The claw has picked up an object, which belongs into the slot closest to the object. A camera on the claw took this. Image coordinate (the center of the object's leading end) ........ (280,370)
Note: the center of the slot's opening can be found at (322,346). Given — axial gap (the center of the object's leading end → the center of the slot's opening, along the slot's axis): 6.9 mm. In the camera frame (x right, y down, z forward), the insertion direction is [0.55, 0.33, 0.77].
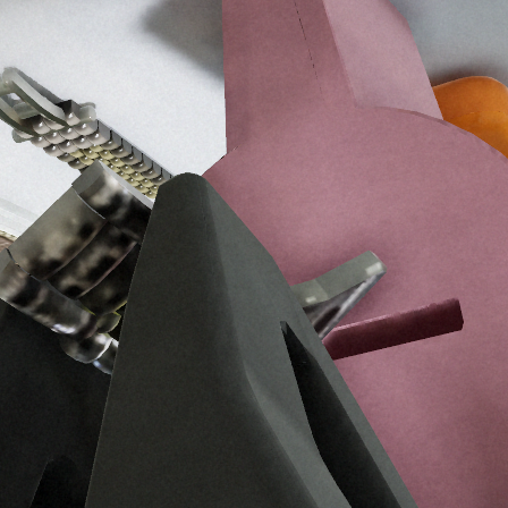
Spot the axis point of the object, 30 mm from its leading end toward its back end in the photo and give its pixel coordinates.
(87,281)

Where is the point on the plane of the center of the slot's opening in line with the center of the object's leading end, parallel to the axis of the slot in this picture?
(309,379)

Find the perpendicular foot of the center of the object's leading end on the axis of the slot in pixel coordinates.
(293,336)

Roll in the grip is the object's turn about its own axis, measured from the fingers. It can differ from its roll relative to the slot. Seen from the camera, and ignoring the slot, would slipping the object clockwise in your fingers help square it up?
Yes

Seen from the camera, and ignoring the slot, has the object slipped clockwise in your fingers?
No

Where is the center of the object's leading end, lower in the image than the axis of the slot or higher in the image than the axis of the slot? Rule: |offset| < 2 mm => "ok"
lower

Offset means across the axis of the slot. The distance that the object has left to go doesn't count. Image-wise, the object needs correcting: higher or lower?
Higher

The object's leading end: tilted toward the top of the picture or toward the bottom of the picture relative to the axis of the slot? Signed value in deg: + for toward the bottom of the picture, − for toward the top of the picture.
4

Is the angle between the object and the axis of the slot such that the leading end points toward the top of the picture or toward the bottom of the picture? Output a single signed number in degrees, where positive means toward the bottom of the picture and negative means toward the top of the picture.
4

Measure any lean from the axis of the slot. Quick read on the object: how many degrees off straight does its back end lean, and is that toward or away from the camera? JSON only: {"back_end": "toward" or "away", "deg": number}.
{"back_end": "away", "deg": 8}

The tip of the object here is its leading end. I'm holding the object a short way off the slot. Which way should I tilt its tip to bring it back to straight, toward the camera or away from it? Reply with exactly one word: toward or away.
away

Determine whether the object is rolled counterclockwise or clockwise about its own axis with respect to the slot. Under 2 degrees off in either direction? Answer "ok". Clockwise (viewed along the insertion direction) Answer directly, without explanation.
counterclockwise

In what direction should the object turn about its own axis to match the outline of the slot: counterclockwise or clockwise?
clockwise

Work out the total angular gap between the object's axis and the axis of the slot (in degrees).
9 degrees

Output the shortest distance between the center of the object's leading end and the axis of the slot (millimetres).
3.9 mm
